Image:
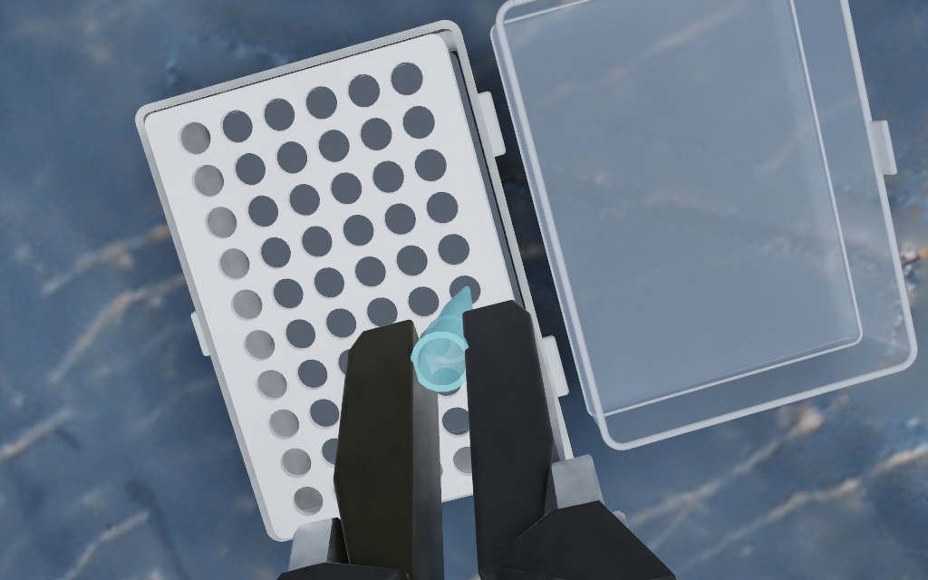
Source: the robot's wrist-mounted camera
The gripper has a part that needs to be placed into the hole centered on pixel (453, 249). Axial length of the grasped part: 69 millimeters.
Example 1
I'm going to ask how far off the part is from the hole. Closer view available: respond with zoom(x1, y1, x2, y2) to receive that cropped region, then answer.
zoom(370, 210, 530, 370)
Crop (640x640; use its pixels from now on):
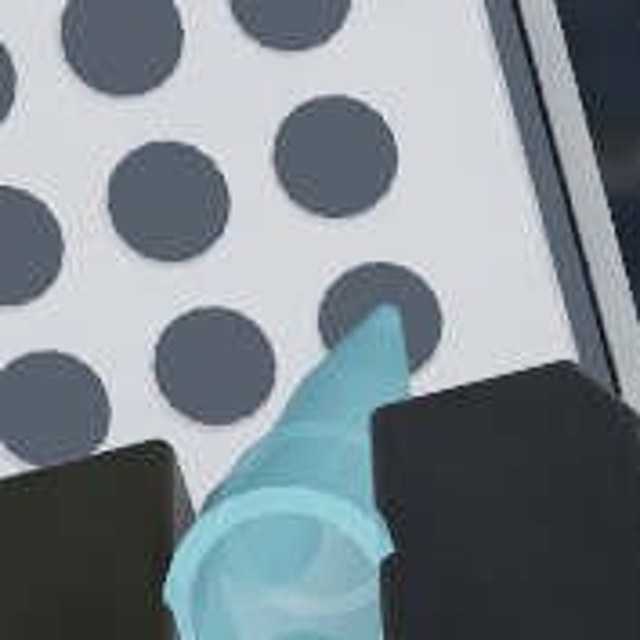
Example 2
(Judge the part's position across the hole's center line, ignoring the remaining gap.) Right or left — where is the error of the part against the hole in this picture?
Right
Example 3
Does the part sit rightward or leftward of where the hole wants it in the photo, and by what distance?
Rightward, 4 mm
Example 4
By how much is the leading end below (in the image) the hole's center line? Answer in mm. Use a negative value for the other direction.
7
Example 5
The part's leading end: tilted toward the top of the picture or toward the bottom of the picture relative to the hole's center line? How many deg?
Down, 0.5 degrees
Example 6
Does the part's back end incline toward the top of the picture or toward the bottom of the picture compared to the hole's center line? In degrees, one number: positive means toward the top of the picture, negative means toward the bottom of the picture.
0.5
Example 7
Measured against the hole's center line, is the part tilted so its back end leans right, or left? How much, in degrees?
Left, 1.5 degrees
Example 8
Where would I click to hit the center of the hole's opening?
(334,159)
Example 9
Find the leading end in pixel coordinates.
(386,318)
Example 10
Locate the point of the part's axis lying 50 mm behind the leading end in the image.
(321,498)
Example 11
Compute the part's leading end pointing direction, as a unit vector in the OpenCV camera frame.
[0.06, -0.15, 0.99]
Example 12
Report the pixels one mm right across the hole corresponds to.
16.5
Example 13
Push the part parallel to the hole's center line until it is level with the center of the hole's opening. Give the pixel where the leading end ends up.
(395,268)
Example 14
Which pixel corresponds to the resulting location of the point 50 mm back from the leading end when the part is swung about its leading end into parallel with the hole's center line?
(351,509)
